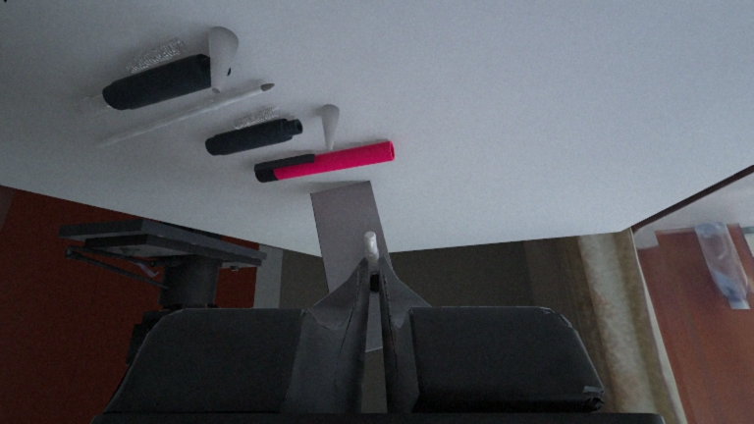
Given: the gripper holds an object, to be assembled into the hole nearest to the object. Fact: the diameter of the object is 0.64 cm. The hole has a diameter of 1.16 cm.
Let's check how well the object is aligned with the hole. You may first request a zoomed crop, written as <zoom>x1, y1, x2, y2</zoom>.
<zoom>330, 220, 430, 320</zoom>
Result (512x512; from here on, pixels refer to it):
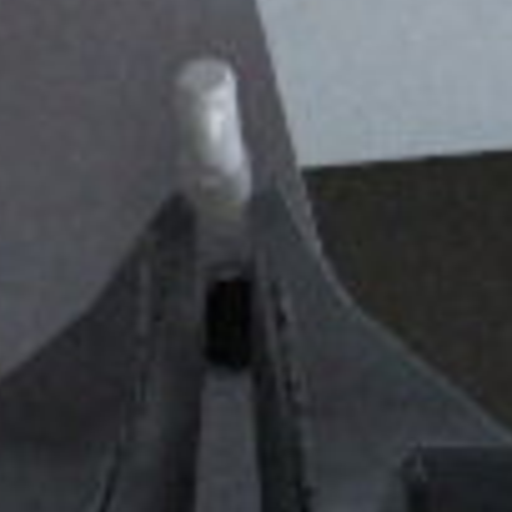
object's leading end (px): (221, 218)
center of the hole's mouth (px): (235, 319)
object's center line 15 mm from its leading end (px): (210, 124)
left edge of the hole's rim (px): (185, 319)
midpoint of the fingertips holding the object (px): (221, 178)
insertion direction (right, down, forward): [0.01, 0.29, 0.96]
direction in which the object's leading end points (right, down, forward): [0.06, 0.70, 0.71]

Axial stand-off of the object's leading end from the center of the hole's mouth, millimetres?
Unclear from nearly end-on: roughly 15 to 34 mm. A look from the side would help.
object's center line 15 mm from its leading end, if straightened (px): (217, 198)
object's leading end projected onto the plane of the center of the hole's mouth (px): (227, 249)

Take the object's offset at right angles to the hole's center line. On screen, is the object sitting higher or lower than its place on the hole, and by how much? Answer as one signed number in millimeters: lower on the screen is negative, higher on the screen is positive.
+8.0 mm

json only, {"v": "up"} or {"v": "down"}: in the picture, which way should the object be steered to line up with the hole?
{"v": "down"}

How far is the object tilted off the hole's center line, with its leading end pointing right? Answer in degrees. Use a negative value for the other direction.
3

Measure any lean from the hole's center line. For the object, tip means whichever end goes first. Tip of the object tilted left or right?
Right

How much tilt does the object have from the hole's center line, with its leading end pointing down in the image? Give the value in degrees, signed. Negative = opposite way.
28

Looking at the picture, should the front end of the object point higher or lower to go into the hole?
higher
